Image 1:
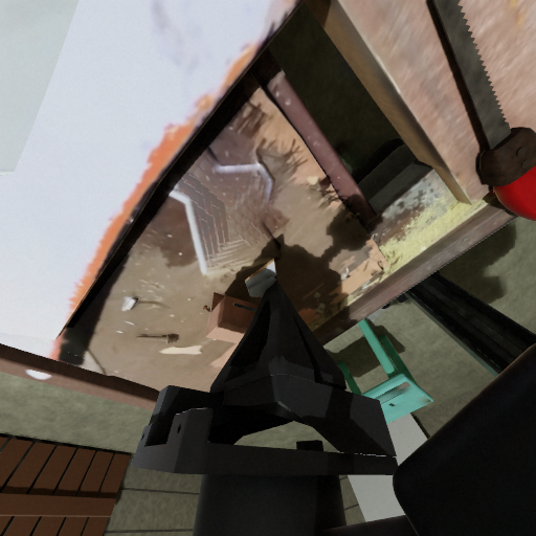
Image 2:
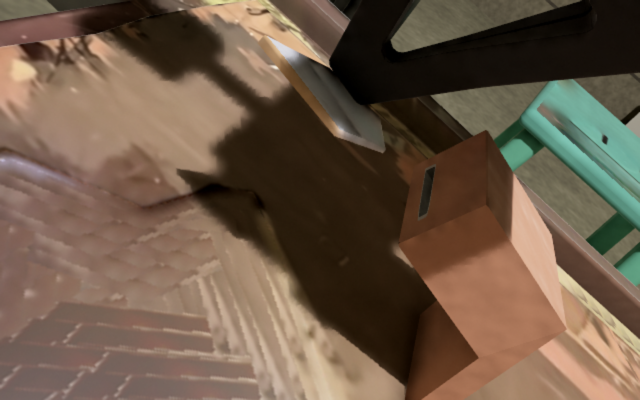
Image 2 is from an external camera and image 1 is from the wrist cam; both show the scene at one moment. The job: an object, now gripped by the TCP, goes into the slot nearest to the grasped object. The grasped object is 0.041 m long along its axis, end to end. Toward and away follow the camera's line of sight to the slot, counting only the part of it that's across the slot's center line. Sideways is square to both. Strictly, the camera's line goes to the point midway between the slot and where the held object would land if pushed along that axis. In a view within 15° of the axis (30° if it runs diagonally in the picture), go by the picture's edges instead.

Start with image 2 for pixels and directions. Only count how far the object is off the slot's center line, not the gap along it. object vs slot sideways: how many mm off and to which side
2.4 mm, left
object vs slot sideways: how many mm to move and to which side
2.4 mm, right
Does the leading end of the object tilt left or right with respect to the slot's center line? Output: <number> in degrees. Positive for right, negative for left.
+14
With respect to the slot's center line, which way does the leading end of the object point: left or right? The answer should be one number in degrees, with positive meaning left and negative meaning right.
-14
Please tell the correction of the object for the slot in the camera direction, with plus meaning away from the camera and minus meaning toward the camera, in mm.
+3.1 mm
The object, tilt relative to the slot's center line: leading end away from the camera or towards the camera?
away
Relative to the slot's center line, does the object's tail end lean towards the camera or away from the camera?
towards
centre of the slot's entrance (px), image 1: (247,308)
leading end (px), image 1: (253,296)
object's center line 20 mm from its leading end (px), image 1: (262,280)
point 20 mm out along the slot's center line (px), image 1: (258,298)
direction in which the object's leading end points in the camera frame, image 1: [-0.37, 0.73, 0.58]
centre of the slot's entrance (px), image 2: (427,190)
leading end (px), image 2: (384,144)
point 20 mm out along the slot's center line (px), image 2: (387,132)
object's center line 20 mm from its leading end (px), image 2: (327,96)
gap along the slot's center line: 18.5 mm
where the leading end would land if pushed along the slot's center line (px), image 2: (422,199)
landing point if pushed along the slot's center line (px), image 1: (244,306)
